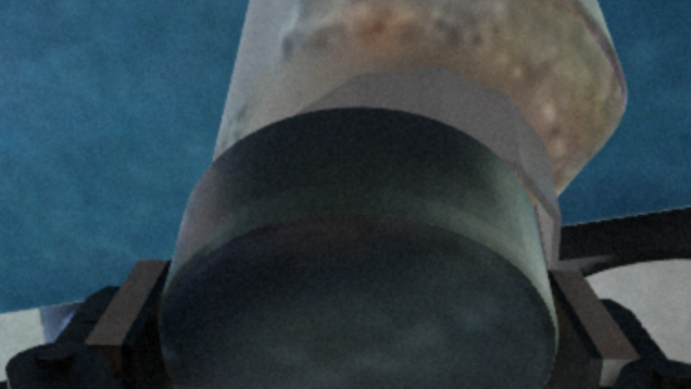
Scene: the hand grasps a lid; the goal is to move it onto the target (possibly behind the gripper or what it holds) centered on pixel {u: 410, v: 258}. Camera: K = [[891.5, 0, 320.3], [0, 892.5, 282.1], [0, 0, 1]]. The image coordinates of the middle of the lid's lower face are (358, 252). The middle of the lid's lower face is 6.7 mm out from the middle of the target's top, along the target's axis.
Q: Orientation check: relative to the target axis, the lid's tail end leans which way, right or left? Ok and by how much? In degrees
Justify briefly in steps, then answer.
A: Leading end at (358, 252)
20 mm back along its center line: (356, 341)
If it were straight, that would be at (356, 341)
The difference has a component of 0.6 px right
At about 6.35 px/mm, that's 0.6 / 6.35 = 0.1 mm
Its tail end leans asin(0.1 / 20) = 0° that way
Final answer: 0 deg
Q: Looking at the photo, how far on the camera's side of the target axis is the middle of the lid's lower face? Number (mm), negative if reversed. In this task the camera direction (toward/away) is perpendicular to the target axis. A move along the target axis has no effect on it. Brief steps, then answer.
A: Leading end at (358, 252), target at (410, 258)
Gap along the axis ≈ 6.7 mm
Pushed straight on, it lands at (358, 226)
Its miss has a component of 32.3 px towards the camera
Scale that way ≈ 4.02 px/mm
Offset = 32.3 / 4.02 = 8.0 mm
Final answer: 8.0
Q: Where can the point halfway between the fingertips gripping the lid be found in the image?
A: (356, 320)
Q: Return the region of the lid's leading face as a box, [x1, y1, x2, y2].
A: [182, 106, 537, 362]
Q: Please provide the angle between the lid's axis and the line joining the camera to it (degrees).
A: 44 deg
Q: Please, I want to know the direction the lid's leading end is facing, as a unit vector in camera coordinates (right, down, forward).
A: [0.04, -0.72, 0.69]
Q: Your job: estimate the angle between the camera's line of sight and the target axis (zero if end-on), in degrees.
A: 44 deg
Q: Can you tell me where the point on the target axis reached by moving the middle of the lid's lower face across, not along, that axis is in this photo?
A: (411, 284)
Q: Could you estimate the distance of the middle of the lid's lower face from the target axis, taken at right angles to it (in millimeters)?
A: 12.3 mm
